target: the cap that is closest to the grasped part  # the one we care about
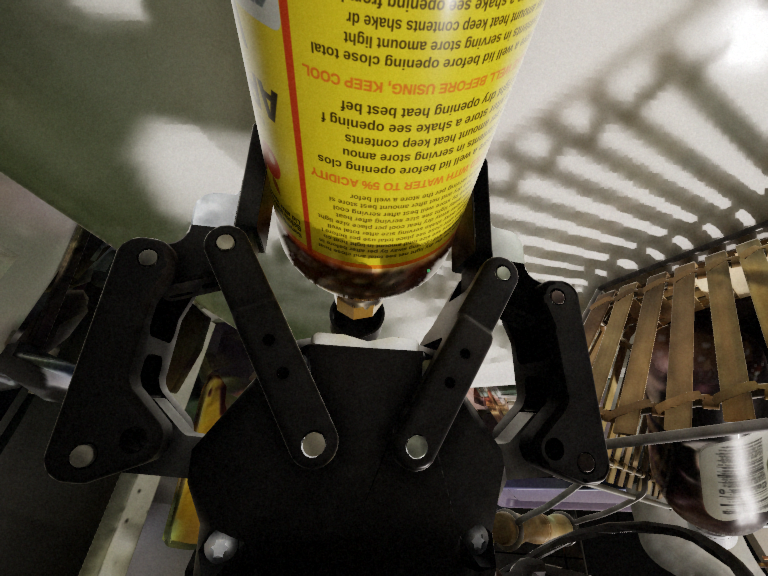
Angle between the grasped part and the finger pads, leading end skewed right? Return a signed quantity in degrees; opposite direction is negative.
6
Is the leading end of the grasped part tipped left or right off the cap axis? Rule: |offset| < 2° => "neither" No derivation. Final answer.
neither
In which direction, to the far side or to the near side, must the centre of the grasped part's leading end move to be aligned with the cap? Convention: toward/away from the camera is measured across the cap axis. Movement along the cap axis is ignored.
near side
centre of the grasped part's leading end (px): [358, 298]
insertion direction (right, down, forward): [-0.11, 0.54, 0.83]
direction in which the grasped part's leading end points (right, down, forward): [-0.10, 0.54, 0.84]
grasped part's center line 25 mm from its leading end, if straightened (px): [360, 271]
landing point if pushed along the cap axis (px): [357, 309]
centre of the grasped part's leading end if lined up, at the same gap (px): [358, 301]
